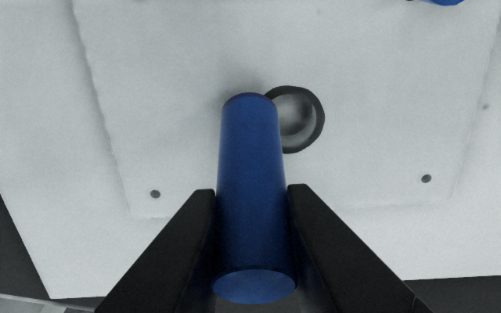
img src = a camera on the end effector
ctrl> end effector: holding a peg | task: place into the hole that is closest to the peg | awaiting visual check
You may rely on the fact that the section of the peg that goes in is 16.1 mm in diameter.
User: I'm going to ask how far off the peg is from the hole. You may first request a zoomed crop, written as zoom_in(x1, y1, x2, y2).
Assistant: zoom_in(40, 3, 350, 313)
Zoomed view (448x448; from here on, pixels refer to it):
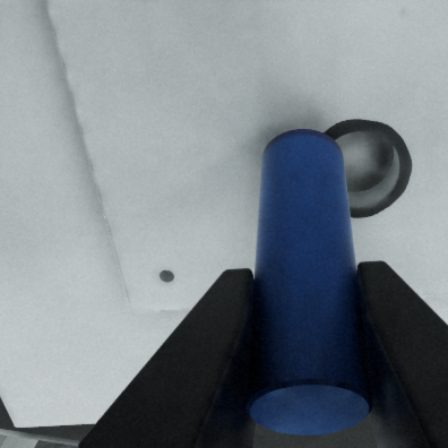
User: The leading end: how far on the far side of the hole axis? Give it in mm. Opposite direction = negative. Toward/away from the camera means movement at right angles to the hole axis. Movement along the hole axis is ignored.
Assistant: -6.2
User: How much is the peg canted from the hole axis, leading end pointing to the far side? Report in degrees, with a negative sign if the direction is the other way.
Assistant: -17.4
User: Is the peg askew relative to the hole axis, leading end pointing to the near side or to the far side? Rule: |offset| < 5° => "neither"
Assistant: near side
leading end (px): (302, 161)
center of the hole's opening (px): (359, 171)
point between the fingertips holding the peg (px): (298, 291)
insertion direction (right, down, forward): [-0.02, -0.47, 0.88]
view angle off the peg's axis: 38.9°
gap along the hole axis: 4.7 mm
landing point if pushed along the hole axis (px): (302, 152)
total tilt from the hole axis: 17.6°
